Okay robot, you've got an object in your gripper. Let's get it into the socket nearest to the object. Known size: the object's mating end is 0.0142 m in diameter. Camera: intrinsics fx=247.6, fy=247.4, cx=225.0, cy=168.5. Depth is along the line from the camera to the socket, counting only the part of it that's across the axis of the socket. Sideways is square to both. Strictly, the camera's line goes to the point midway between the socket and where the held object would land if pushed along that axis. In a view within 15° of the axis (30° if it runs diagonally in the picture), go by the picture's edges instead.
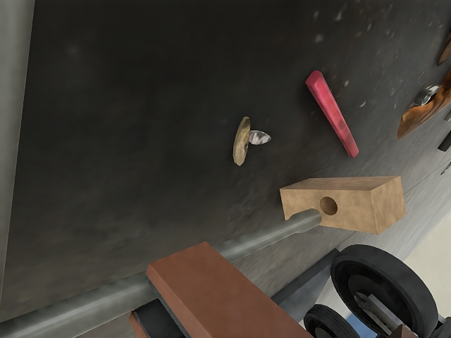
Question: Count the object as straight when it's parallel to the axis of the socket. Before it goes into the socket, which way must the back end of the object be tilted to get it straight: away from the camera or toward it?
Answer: The back end must be tilted 18.9° away from the camera.

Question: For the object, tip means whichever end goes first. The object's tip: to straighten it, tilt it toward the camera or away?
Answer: Toward, by 18.9°.
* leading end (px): (312, 217)
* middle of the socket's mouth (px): (328, 206)
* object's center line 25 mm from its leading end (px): (299, 222)
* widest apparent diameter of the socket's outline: 20 px
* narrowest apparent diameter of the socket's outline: 16 px
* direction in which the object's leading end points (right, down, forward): [0.65, -0.01, 0.76]
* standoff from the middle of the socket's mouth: 23.2 mm
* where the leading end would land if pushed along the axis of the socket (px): (329, 209)
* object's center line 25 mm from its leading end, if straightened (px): (292, 227)
